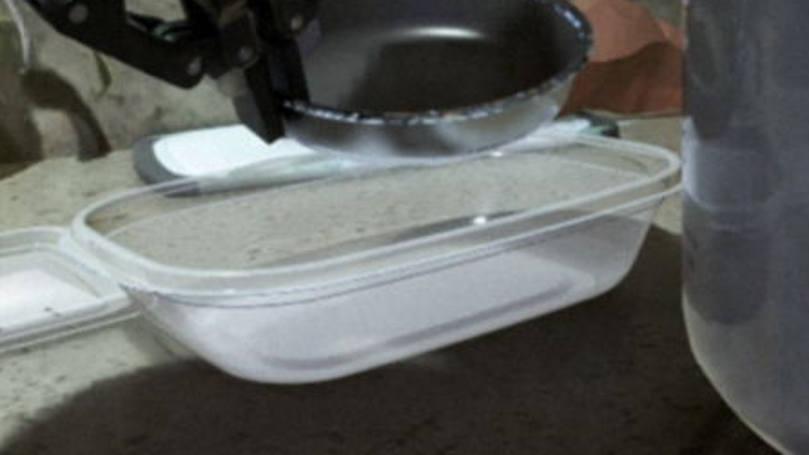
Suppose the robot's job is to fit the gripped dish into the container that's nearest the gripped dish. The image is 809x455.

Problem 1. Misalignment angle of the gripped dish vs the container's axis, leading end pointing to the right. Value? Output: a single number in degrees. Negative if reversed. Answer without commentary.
-1.2
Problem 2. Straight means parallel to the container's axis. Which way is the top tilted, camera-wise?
Toward the camera.
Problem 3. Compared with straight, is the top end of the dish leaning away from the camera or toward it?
Toward
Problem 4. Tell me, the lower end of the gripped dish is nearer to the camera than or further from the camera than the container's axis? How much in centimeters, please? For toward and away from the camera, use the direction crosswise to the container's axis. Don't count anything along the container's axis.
Can't tell exactly from this view: probably between 0.40 cm nearer and 1.00 cm further. I'd look again from closer, or from another side.
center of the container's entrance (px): (383, 186)
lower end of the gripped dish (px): (413, 98)
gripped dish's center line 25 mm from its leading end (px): (411, 39)
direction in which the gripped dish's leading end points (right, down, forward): [0.07, 0.84, 0.53]
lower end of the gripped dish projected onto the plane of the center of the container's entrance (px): (418, 180)
